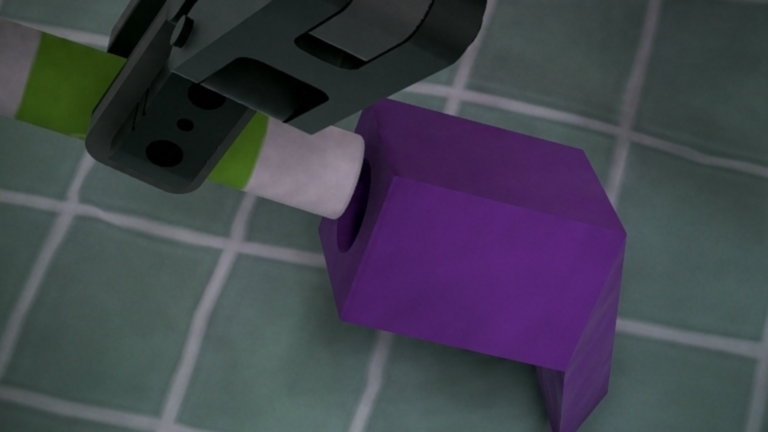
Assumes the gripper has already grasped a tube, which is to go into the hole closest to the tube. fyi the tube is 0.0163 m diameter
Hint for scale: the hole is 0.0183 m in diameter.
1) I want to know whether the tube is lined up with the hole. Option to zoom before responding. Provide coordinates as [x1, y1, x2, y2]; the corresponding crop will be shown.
[180, 40, 430, 290]
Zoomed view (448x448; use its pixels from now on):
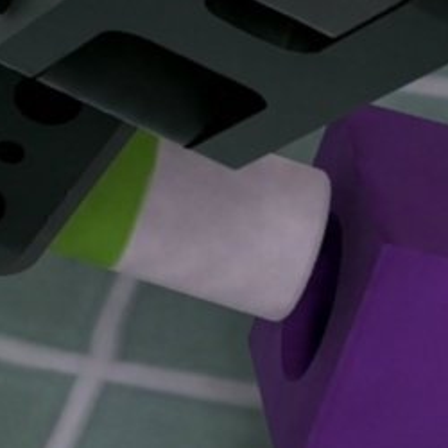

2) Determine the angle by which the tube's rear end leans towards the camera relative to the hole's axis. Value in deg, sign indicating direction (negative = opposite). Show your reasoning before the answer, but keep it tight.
If it were straight, the tube would be seen about 75° from end-on
It's seen about 78° from end-on
Its rear end leans 78 - 75 = 3° away from the camera, so its leading end points towards the camera
Final answer: -3

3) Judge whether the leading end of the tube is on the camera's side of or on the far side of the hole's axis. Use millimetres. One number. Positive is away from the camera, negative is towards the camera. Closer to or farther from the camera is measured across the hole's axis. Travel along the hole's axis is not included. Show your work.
Leading end at (304, 247), hole at (310, 296)
Gap along the axis ≈ 3.0 mm
Pushed straight in, it lands at (332, 254)
Its miss has a component of 10.6 px towards the camera
Scale that way ≈ 2.55 px/mm
Offset = 10.6 / 2.55 = 4.2 mm
Final answer: -4.2

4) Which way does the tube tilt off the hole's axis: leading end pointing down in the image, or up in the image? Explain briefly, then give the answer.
Leading end at (304, 247)
20 mm back along its center line: (121, 189)
If it were straight, that would be at (120, 201)
The difference has a component of 12.8 px up in the image
At about 9.84 px/mm, that's 12.8 / 9.84 = 1.3 mm
Its rear end leans asin(1.3 / 20) = 4° that way, so its leading end points down in the image
Final answer: Down
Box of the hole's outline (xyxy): [280, 212, 342, 381]
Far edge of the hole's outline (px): (289, 290)
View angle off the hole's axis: 75°
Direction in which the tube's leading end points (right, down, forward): [0.93, 0.29, 0.23]
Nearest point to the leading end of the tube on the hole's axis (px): (283, 290)
